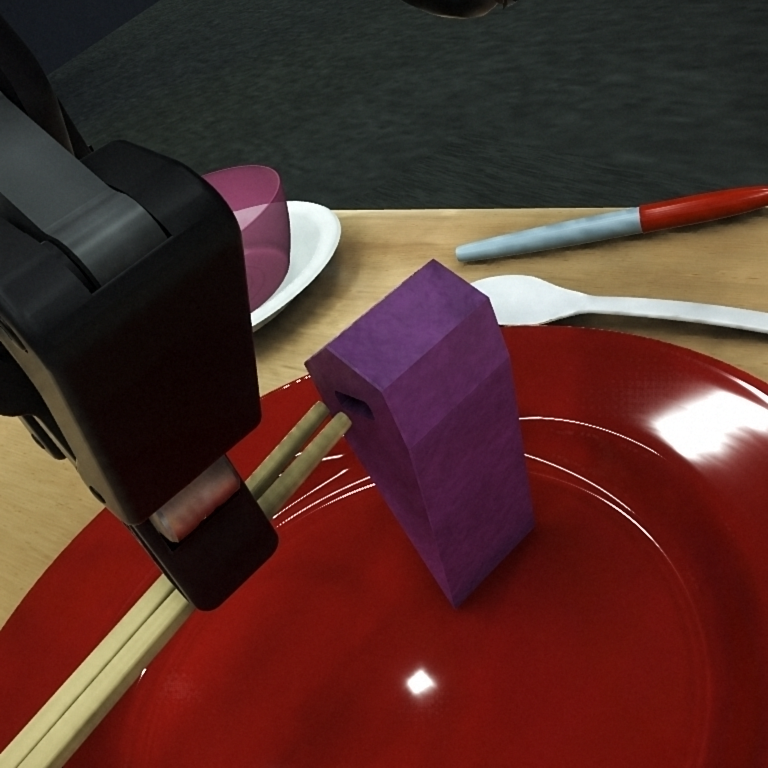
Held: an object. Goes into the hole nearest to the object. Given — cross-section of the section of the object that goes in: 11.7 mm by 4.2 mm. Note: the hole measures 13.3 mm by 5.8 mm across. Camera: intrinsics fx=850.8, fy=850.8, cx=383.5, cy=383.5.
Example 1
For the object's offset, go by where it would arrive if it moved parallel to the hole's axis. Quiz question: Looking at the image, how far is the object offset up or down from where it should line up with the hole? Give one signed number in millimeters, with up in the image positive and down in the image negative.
+1.7 mm
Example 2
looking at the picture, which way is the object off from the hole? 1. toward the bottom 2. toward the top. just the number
2
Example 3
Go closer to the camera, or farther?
Closer.
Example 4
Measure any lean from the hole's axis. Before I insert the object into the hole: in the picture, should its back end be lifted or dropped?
Lifted
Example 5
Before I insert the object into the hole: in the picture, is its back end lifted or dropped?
Dropped
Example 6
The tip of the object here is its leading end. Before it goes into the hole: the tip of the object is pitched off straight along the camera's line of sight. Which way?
Toward the lens
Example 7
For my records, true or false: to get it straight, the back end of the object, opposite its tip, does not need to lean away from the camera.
True
